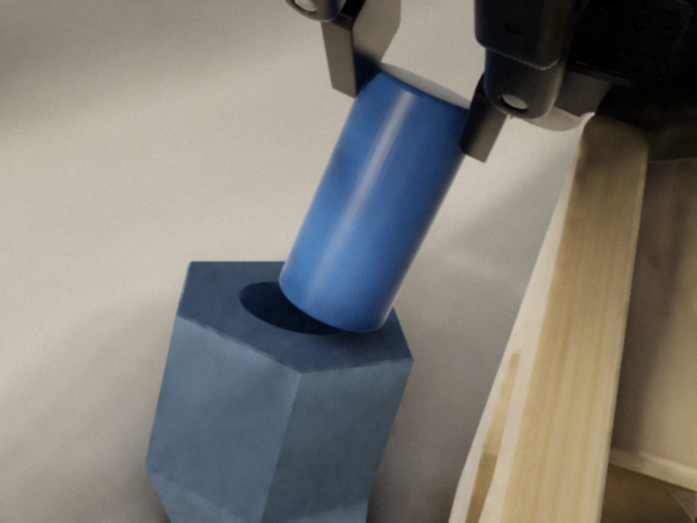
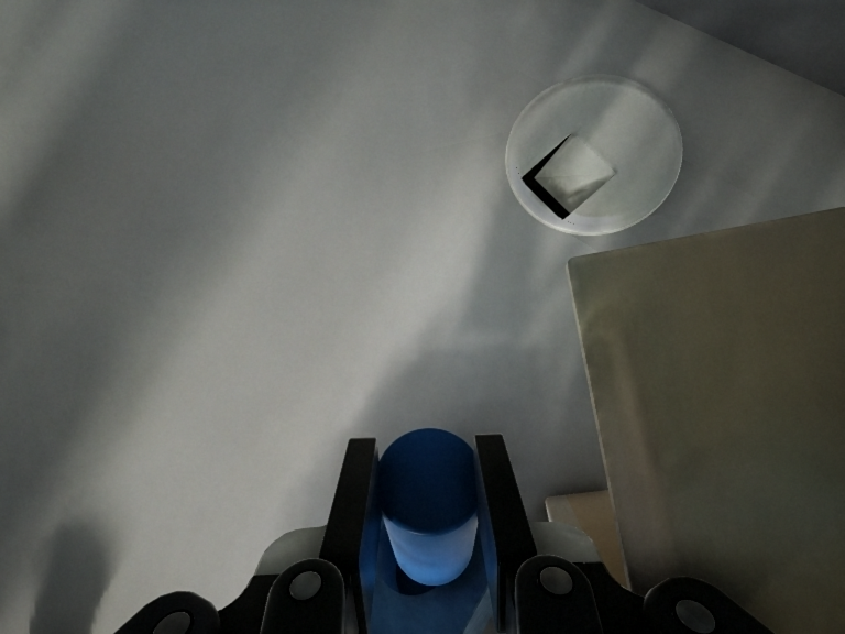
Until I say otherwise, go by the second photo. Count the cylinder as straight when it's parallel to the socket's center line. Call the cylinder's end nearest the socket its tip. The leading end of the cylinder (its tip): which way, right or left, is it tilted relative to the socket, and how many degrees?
Left, 8°

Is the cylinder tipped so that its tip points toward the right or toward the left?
Its tip points toward the left.

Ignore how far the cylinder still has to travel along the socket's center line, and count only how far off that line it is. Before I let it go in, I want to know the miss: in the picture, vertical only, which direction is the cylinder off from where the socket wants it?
Up

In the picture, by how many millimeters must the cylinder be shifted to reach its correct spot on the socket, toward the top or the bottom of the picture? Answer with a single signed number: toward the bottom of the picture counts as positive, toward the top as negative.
+1.3 mm

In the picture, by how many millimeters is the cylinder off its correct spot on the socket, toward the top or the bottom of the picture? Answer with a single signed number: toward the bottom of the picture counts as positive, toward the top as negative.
-1.3 mm

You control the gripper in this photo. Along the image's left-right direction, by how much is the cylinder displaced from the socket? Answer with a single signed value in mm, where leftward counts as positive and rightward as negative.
-7.9 mm

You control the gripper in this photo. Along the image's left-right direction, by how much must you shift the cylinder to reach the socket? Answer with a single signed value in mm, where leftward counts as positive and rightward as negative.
+7.9 mm

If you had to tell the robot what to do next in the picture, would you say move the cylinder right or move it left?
I'd say move it left.
